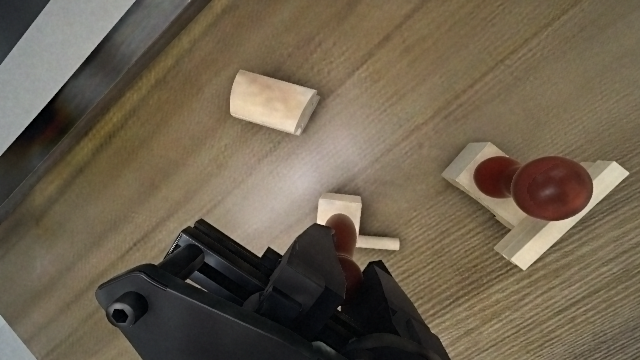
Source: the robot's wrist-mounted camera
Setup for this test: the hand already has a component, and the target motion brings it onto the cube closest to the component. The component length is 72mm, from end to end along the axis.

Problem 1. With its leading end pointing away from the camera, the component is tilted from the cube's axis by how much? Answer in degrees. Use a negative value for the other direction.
-0.4
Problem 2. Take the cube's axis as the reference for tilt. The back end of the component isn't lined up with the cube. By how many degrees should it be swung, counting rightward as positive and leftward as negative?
-3.5°
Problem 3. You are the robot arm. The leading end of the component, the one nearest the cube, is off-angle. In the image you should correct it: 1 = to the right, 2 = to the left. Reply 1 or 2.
1
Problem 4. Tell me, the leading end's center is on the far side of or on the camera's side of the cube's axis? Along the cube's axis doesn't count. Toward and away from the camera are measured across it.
camera's side
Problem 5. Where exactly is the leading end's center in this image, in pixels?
(339, 226)
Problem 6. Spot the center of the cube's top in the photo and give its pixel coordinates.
(337, 223)
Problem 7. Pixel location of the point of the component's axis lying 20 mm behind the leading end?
(339, 238)
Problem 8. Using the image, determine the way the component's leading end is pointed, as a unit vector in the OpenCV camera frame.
[0.07, -0.15, 0.99]
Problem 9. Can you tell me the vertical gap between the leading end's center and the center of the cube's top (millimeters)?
14.0
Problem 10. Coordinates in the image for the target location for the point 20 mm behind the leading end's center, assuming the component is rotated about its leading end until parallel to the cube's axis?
(337, 237)
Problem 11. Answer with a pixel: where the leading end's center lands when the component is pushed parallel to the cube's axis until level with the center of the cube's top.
(340, 220)
